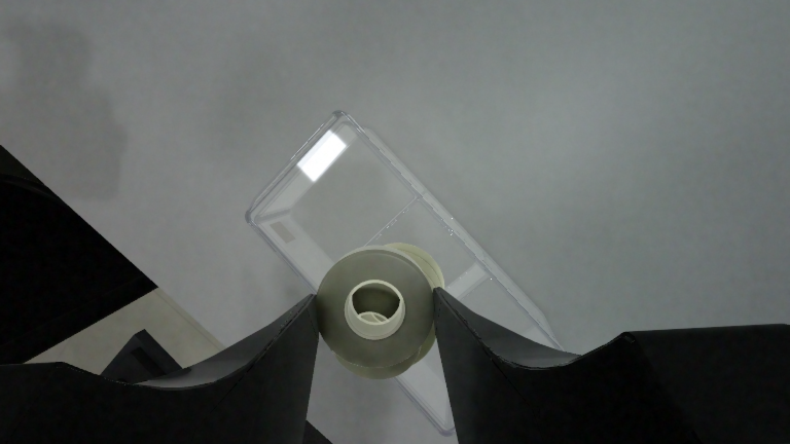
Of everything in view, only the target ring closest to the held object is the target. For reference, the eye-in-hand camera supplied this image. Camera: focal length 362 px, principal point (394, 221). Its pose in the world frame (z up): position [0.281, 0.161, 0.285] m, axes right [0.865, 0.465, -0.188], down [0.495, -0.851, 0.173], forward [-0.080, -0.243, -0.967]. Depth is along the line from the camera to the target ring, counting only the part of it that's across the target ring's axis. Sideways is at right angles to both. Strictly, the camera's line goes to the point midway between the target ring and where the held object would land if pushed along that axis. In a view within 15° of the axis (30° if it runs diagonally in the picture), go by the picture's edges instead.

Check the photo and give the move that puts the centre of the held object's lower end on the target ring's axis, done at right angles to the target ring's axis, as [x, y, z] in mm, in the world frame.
[6.7, -21.4, 0.0]
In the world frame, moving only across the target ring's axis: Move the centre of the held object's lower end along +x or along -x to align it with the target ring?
+x
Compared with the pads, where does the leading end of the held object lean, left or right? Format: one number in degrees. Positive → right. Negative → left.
0
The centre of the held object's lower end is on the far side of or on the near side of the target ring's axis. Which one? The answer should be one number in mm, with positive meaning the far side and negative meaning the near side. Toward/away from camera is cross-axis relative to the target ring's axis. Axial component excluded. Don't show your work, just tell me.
-21.5
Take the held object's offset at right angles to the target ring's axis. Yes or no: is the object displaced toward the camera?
Yes
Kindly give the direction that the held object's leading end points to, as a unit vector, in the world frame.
[-0.12, -0.22, -0.97]
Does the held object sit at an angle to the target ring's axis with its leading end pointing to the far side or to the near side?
Far side
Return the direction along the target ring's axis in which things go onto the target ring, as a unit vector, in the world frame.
[0.00, 0.00, -1.00]
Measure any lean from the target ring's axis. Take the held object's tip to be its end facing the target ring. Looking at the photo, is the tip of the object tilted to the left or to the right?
To the left.
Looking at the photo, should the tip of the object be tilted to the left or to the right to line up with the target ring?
To the right.
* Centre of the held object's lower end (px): (376, 298)
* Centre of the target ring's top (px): (371, 335)
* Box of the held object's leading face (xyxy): [322, 244, 429, 350]
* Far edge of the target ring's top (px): (350, 373)
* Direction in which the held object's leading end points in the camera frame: [-0.02, -0.04, 1.00]
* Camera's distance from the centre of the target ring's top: 18.0 cm
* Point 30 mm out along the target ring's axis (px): (352, 371)
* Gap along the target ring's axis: 7.6 mm
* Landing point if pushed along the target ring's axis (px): (380, 292)
